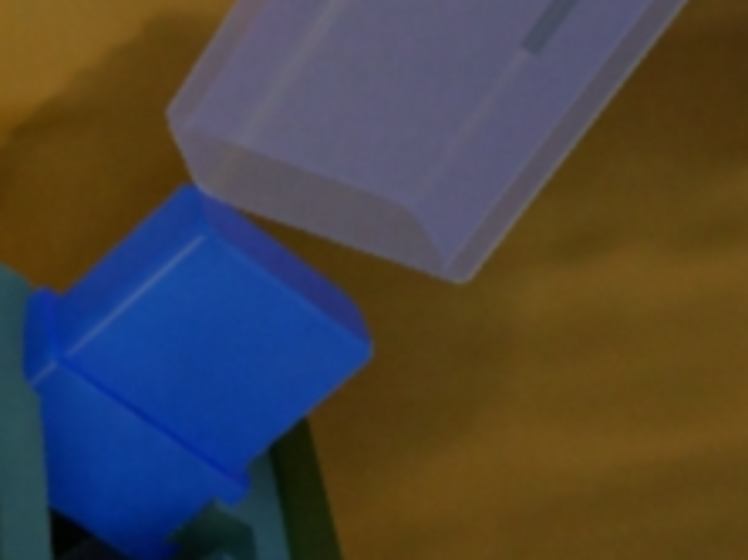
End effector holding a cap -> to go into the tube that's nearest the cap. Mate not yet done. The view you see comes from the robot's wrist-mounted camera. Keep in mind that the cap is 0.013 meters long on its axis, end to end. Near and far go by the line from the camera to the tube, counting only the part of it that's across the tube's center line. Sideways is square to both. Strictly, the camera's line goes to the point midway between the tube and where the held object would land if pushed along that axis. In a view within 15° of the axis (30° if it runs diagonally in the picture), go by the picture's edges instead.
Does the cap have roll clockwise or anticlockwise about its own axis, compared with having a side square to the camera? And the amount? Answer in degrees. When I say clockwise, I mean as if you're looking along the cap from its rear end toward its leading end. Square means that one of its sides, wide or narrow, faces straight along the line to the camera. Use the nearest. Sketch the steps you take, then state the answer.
Across its leading end, its midline runs from (194, 197) to (371, 329)
Square to the camera, that would run from (198, 169) to (374, 363)
So it's rolled about 34° clockwise
Answer: clockwise, 34°

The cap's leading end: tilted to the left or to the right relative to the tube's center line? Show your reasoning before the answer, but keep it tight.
Leading end at (285, 265)
10 mm back along its center line: (97, 431)
If it were straight, that would be at (148, 456)
The difference has a component of 55.7 px to the left
At about 26.42 px/mm, that's 55.7 / 26.42 = 2.1 mm
Its rear end leans asin(2.1 / 10) = 12° that way, so its leading end points to the right
Answer: right

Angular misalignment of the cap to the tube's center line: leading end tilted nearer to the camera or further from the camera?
further

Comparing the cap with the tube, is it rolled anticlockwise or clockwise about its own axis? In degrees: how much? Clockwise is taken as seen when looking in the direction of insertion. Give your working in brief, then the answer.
Across its leading end, its midline runs from (194, 197) to (371, 329)
Matched to the tube, that would run from (198, 207) to (366, 319)
So it's rolled about 8° anticlockwise
Answer: anticlockwise, 8°

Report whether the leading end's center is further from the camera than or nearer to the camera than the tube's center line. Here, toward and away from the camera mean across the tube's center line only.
further

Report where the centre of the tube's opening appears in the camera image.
(315, 199)

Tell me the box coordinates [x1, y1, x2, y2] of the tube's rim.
[176, 122, 453, 275]

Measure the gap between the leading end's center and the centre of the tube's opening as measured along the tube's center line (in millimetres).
5.4 mm

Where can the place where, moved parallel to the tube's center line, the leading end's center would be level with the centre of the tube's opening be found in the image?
(366, 151)

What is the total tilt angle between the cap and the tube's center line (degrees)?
14°
